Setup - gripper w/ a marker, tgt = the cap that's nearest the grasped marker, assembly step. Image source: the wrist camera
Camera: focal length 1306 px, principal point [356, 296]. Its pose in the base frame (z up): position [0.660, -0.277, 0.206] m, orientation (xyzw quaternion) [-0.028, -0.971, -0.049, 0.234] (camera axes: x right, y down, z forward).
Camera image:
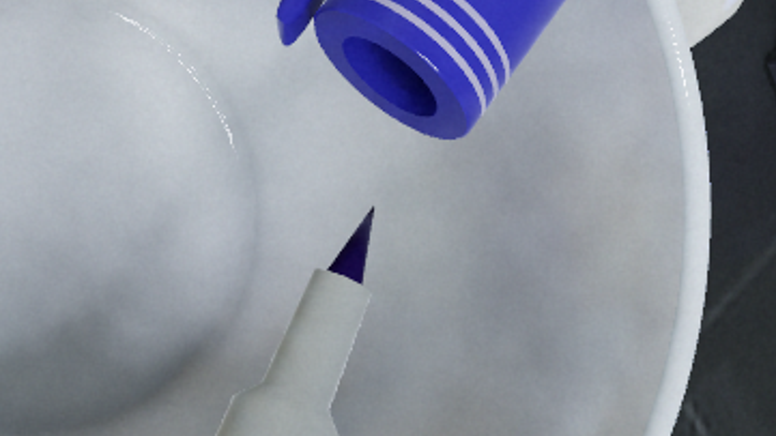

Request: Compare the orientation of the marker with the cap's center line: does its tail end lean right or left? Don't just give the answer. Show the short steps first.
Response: Leading end at [375, 202]
20 mm back along its center line: [290, 407]
If it were straight, that would be at [240, 378]
The difference has a component of 56.8 px right
At about 11.47 px/mm, that's 56.8 / 11.47 = 5.0 mm
Its tail end leans asin(5.0 / 20) = 14° that way, so its leading end points left
Final answer: right
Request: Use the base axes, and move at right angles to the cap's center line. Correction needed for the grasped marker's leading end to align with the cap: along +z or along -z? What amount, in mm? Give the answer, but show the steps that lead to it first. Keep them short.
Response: Move right ≈ -6.0 mm, along [-0.68, 0.64, 0.36]
Move farther from the camera ≈ 2.9 mm, along [-0.28, 0.23, -0.93]
z: -6.0 × 0.36 + 2.9 × -0.93 = -4.9 mm
Final answer: -z, 4.9 mm
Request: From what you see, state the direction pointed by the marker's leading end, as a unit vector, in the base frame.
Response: [-0.49, -0.87, -0.08]
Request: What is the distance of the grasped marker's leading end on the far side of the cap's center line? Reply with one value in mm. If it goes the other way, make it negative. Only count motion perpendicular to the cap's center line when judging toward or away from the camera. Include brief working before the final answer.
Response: Leading end at [375, 202], cap at [389, 77]
Gap along the axis ≈ 11.3 mm
Pushed straight in, it lands at [447, 108]
Its miss has a component of 10.9 px closer to the camera
Scale that way ≈ 3.82 px/mm
Offset = 10.9 / 3.82 = 2.9 mm
Final answer: -2.9
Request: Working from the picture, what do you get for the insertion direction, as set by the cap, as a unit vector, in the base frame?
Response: [-0.68, -0.74, 0.02]
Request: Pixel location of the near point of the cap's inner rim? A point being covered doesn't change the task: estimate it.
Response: [401, 59]
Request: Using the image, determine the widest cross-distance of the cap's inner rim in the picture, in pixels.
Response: 117 px
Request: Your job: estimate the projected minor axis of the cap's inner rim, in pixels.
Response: 41 px
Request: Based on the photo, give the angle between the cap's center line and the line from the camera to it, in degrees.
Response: 70°
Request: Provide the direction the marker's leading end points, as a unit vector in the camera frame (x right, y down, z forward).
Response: [0.37, -0.91, 0.20]
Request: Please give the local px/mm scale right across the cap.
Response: 10.7
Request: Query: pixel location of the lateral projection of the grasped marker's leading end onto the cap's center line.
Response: [318, 168]
